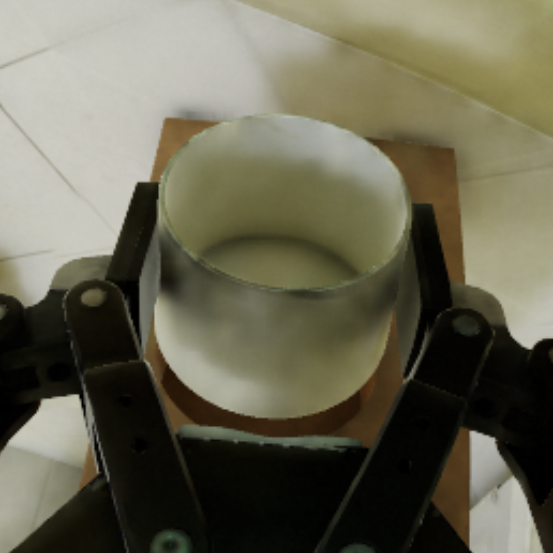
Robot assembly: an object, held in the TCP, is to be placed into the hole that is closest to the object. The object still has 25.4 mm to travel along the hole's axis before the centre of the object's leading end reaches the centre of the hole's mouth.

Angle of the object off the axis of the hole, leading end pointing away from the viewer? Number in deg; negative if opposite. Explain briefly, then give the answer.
If it were straight, the object would be seen about 31° from end-on
It's seen about 30° from end-on
Its rear end leans 31 - 30 = 1° toward the viewer, so its leading end points away from the viewer
Answer: 1
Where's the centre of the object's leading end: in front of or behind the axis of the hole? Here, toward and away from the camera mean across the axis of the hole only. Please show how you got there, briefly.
Leading end at (270, 322), hole at (267, 350)
Gap along the axis ≈ 25.4 mm
Pushed straight in, it lands at (265, 366)
Its miss has a component of 16.8 px toward the viewer
Scale that way ≈ 2.97 px/mm
Offset = 16.8 / 2.97 = 5.7 mm
Answer: in front
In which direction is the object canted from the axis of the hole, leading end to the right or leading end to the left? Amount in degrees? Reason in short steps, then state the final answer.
Leading end at (270, 322)
50 mm back along its center line: (282, 206)
If it were straight, that would be at (285, 202)
The difference has a component of 2.5 px to the left
At about 4.69 px/mm, that's 2.5 / 4.69 = 0.5 mm
Its rear end leans asin(0.5 / 50) = 1° that way, so its leading end points to the right
Answer: right, 1°
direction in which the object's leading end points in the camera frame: [0.07, 0.52, 0.85]
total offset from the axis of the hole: 5.6 mm
